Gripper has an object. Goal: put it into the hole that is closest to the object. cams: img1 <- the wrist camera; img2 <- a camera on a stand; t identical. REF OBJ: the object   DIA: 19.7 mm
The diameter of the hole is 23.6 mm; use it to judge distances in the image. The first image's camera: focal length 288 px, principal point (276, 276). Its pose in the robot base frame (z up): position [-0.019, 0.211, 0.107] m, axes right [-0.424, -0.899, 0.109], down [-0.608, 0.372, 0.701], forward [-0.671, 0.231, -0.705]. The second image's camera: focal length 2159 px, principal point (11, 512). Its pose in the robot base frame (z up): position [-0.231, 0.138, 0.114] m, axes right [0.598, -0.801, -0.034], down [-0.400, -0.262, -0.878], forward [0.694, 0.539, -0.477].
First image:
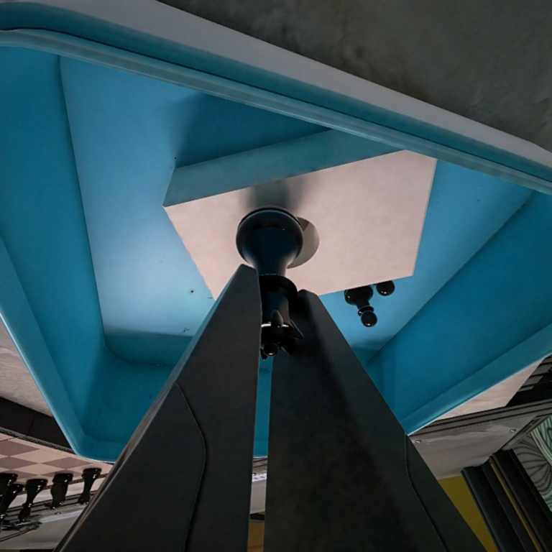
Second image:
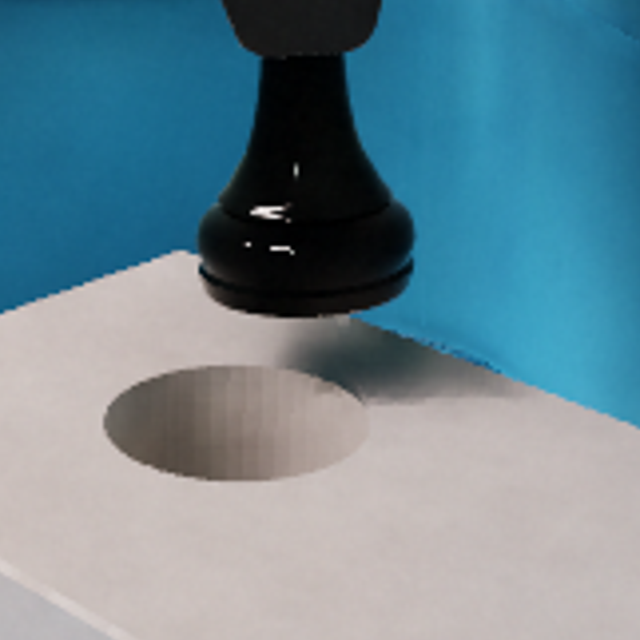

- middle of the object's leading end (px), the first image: (269, 232)
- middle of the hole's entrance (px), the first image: (286, 244)
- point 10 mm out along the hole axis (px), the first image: (290, 263)
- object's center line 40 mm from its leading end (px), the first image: (271, 349)
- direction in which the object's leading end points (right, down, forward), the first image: [-0.02, -0.70, 0.71]
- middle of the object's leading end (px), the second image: (306, 285)
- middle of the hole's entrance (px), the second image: (235, 420)
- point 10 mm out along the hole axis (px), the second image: (237, 316)
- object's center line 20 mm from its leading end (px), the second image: (302, 68)
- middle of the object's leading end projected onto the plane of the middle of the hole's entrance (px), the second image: (303, 365)
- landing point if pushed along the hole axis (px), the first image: (267, 217)

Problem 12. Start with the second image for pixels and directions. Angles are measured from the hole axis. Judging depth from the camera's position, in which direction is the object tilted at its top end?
Away from the camera's position

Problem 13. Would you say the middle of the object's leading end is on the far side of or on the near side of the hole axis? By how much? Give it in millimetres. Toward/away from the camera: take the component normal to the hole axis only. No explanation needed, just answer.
far side, 12.0 mm

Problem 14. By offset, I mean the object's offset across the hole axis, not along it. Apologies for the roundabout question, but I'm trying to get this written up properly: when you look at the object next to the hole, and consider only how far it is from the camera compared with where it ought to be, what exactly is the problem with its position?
It's too far from the camera

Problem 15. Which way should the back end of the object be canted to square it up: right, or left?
It should be canted right.

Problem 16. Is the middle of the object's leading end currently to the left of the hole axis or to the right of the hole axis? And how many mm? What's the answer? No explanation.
right, 6.0 mm

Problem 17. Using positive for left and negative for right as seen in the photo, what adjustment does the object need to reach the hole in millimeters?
+6.0 mm
